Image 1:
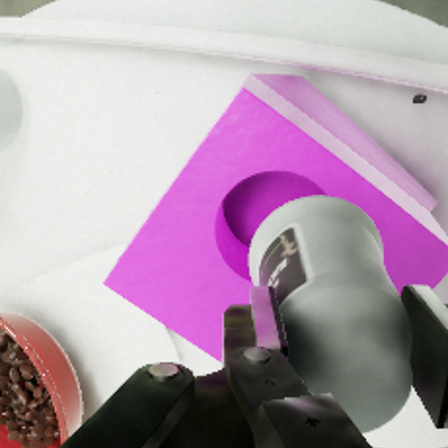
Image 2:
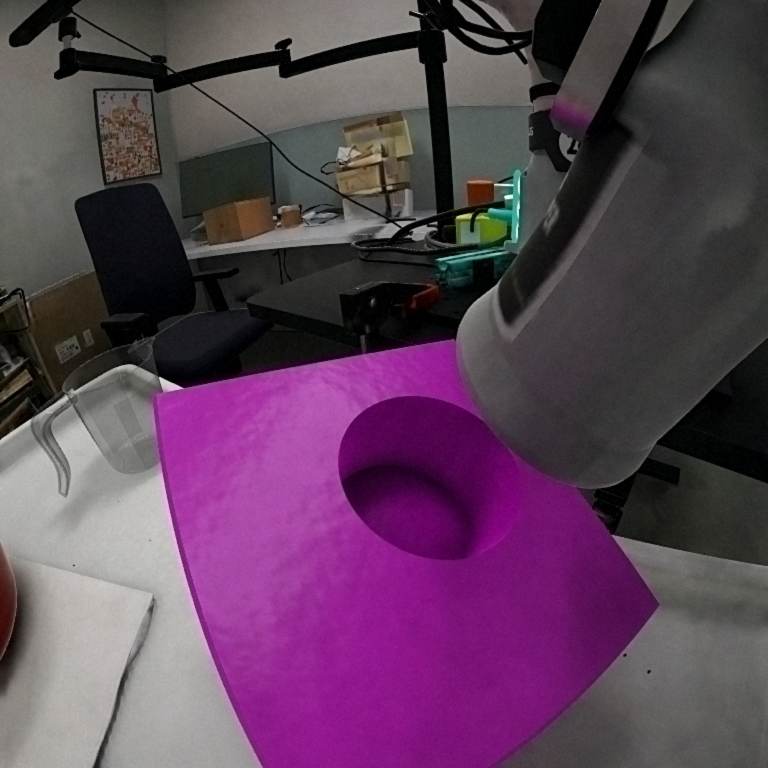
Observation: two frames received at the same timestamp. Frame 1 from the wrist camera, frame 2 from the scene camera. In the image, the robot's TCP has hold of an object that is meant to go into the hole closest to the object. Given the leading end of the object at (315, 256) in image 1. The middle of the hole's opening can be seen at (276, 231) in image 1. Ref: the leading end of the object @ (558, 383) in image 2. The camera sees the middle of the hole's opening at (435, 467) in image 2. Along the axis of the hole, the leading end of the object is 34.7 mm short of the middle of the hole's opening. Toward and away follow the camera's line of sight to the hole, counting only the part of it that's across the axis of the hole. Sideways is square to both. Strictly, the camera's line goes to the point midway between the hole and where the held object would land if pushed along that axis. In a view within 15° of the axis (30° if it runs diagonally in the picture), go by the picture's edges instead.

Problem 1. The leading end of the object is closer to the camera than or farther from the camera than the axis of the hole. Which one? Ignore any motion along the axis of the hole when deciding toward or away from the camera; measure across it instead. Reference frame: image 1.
closer

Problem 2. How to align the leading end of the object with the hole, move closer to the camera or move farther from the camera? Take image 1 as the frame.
farther

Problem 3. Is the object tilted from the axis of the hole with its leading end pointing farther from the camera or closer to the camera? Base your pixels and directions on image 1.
closer

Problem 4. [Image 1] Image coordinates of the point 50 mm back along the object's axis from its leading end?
(342, 347)

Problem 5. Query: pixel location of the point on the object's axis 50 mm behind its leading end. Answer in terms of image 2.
(732, 159)

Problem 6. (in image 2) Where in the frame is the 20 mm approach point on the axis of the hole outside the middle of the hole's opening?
(466, 414)

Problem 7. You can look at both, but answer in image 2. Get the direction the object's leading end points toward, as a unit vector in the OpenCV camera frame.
[-0.25, 0.58, 0.77]

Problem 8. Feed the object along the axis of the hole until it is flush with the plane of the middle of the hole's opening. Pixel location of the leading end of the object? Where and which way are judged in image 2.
(485, 480)

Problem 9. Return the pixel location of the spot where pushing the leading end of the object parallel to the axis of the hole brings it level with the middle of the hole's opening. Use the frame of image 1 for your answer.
(310, 222)
